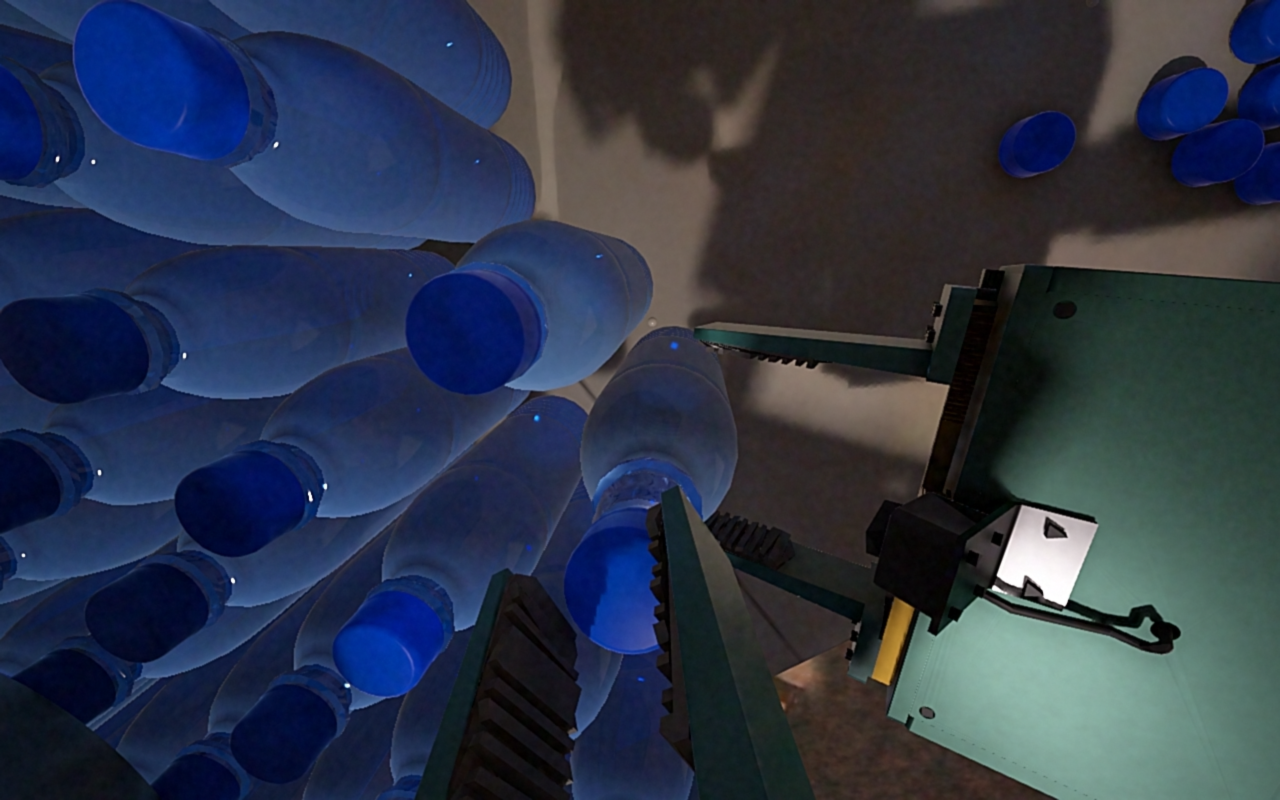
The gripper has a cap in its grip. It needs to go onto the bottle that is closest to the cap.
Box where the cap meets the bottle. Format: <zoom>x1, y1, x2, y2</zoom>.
<zoom>540, 460, 730, 650</zoom>
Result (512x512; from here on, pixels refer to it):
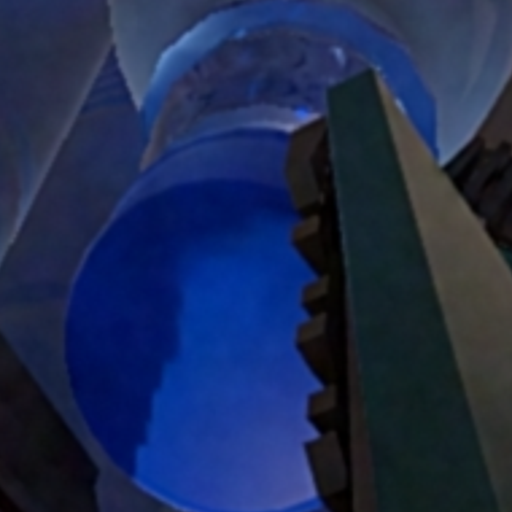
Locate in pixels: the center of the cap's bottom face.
(260, 286)
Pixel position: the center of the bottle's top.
(272, 222)
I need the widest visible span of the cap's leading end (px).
332
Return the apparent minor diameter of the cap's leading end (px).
303
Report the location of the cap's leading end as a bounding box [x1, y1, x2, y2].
[103, 126, 424, 442]
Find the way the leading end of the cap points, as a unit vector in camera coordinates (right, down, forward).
[0.18, -0.09, 0.98]
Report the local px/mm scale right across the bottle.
10.9
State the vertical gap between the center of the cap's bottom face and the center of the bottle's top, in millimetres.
6
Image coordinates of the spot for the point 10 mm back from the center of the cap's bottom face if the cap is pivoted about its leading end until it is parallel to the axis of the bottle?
(246, 361)
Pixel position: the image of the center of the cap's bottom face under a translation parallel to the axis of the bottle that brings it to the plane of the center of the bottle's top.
(267, 249)
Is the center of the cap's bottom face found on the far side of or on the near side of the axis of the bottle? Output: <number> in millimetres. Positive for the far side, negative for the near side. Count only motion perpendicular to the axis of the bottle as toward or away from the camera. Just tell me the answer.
3
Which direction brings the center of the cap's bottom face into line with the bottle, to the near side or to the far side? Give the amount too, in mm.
3 mm to the near side
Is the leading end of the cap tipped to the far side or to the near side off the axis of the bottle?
far side
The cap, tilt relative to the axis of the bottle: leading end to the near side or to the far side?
far side
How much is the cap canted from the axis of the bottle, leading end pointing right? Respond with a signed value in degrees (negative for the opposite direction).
6
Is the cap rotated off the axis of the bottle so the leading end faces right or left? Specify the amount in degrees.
6° right
